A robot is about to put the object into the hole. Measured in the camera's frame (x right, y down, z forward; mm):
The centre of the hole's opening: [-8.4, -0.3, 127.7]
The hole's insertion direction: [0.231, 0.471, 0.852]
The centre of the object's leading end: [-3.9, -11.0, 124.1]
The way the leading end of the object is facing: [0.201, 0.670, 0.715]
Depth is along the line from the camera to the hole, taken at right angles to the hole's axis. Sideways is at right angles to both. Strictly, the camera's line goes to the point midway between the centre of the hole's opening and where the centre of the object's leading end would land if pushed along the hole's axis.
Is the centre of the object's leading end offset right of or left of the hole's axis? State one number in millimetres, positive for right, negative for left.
8.9

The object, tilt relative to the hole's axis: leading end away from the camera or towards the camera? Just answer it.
towards

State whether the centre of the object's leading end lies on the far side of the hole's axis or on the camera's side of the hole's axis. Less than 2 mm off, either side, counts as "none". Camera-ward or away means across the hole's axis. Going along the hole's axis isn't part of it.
far side

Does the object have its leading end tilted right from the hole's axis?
no
